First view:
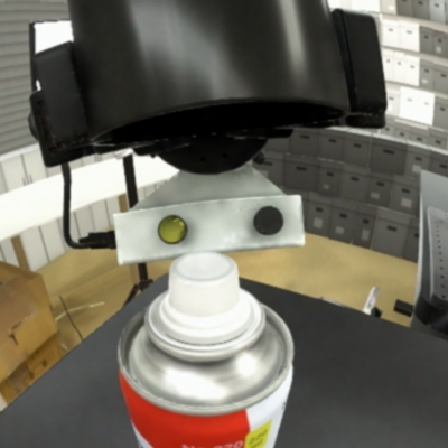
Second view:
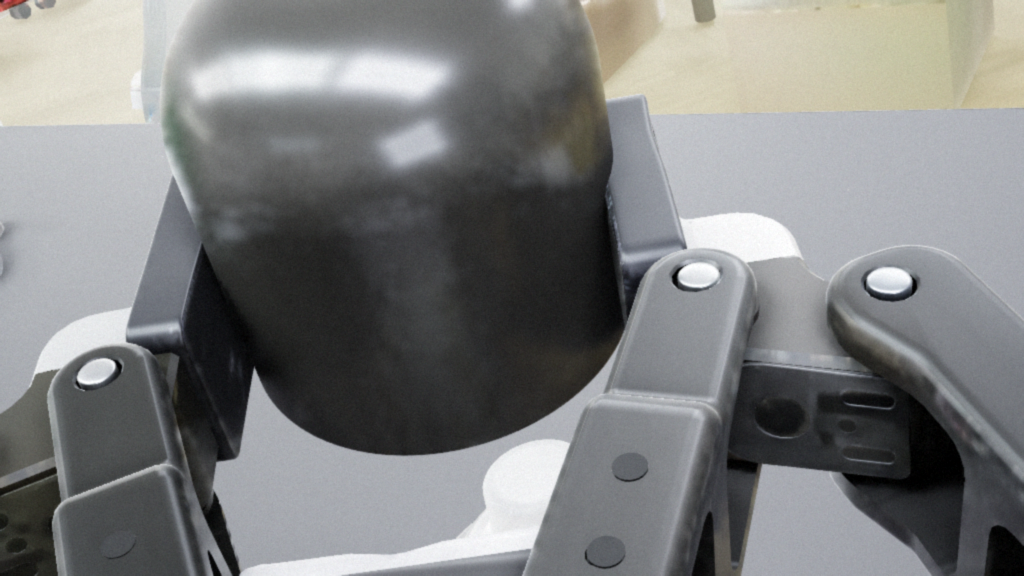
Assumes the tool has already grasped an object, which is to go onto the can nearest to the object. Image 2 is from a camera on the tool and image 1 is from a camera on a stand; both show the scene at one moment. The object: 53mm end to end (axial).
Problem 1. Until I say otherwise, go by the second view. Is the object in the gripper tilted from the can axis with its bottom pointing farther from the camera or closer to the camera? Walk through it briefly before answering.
If it were straight, the object would be seen about 59° from end-on
It's seen about 48° from end-on
Its top leans 59 - 48 = 11° closer to the camera, so its bottom points farther from the camera
Answer: farther
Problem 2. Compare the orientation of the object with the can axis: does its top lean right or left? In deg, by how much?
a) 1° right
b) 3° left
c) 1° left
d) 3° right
d
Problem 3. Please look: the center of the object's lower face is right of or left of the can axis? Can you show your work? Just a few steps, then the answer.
Bottom at (441,305), can at (533,472)
Gap along the axis ≈ 33.1 mm
Pushed straight on, it lands at (503,483)
Its miss has a component of 31.3 px left
Scale that way ≈ 6.61 px/mm
Offset = 31.3 / 6.61 = 4.7 mm
Answer: left
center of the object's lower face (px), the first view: (219,123)
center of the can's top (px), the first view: (203,265)
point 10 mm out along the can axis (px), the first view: (202,226)
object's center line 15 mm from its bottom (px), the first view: (207,57)
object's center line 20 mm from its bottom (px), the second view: (410,193)
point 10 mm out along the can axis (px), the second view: (516,422)
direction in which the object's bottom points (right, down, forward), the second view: [0.16, 0.72, 0.67]
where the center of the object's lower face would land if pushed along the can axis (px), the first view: (222,262)
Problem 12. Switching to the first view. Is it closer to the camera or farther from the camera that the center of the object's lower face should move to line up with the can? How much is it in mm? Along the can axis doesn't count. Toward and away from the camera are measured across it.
1.0 mm closer
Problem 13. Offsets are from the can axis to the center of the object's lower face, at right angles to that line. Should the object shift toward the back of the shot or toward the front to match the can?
Toward the front
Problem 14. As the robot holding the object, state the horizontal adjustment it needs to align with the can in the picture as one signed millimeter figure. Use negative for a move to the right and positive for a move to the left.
+4.6 mm
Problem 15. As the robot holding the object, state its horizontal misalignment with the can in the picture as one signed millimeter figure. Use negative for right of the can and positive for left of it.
-4.6 mm
